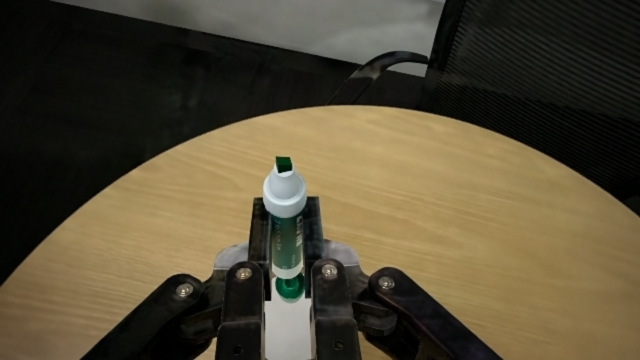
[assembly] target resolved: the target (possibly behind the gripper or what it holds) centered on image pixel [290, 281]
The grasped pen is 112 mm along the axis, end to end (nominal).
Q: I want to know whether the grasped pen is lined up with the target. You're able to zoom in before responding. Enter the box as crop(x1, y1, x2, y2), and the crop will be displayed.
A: crop(230, 200, 330, 300)
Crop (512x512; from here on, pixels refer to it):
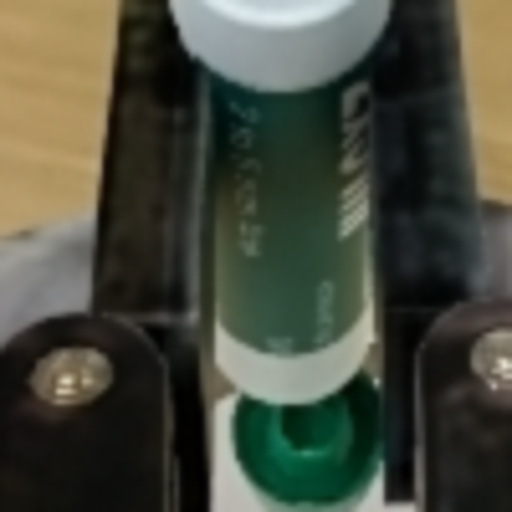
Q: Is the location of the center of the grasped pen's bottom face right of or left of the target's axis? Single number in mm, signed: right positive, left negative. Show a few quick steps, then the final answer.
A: Leading end at [290, 326], target at [310, 417]
Gap along the axis ≈ 14.4 mm
Pushed straight on, it lands at [291, 359]
Its miss has a component of 20.5 px left
Scale that way ≈ 8.55 px/mm
Offset = 20.5 / 8.55 = 2.4 mm
Final answer: -2.4
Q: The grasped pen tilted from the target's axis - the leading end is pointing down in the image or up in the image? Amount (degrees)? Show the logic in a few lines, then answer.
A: Leading end at [290, 326]
50 mm back along its center line: [286, 154]
If it were straight, that would be at [284, 177]
The difference has a component of 23.5 px up in the image
At about 10.43 px/mm, that's 23.5 / 10.43 = 2.3 mm
Its upper end leans asin(2.3 / 50) = 3° that way, so its leading end points down in the image
Final answer: down, 3 degrees
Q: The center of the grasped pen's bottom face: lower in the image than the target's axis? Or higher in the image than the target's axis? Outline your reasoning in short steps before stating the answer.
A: Leading end at [290, 326], target at [310, 417]
Gap along the axis ≈ 14.4 mm
Pushed straight on, it lands at [291, 359]
Its miss has a component of 57.7 px up in the image
Scale that way ≈ 8.51 px/mm
Offset = 57.7 / 8.51 = 6.8 mm
Final answer: higher
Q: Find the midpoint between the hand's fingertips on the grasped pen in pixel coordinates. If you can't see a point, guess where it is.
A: [289, 74]
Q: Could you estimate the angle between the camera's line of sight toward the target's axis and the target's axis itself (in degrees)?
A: 13 degrees
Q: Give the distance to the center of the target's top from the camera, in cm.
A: 25.6 cm
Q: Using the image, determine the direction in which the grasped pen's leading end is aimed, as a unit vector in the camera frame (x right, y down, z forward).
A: [-0.06, 0.49, 0.87]
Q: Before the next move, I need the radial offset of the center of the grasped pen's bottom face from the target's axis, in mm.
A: 7.2 mm
